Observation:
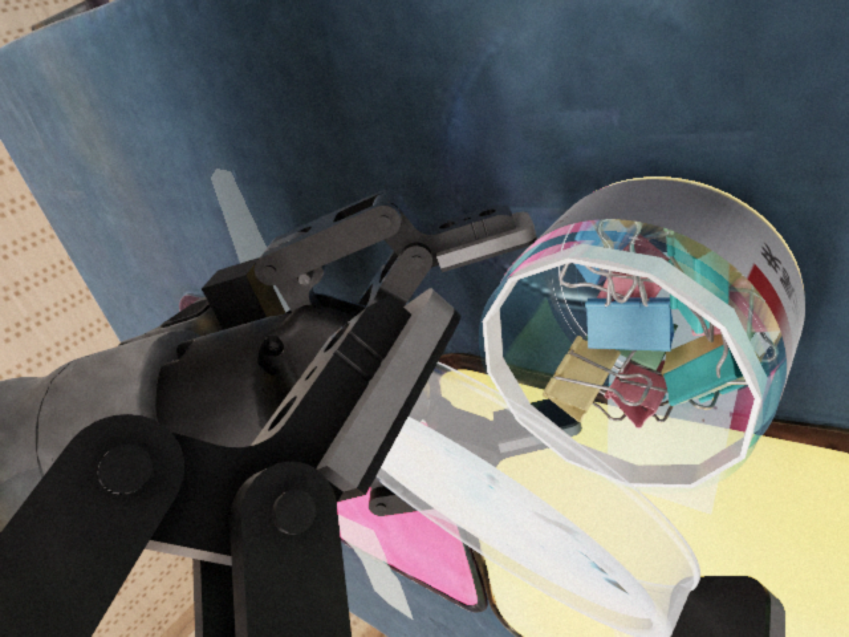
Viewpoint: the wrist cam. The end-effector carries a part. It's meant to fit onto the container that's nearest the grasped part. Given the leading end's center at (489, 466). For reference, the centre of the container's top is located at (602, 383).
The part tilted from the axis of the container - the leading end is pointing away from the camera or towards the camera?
Towards

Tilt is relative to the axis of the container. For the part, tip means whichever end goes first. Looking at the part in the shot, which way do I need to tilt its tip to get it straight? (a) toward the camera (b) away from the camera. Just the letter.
b

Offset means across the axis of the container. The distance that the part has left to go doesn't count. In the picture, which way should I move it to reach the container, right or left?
right

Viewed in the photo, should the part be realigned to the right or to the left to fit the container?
Right

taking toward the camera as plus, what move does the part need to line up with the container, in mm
-17.0 mm
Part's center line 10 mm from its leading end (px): (468, 500)
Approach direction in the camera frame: [0.58, -0.52, 0.63]
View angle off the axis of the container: 44.7°
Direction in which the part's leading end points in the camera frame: [0.55, -0.75, 0.37]
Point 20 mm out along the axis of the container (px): (578, 421)

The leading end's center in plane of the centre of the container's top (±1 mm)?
No
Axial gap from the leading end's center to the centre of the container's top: 64.6 mm
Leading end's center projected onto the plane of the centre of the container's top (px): (589, 330)
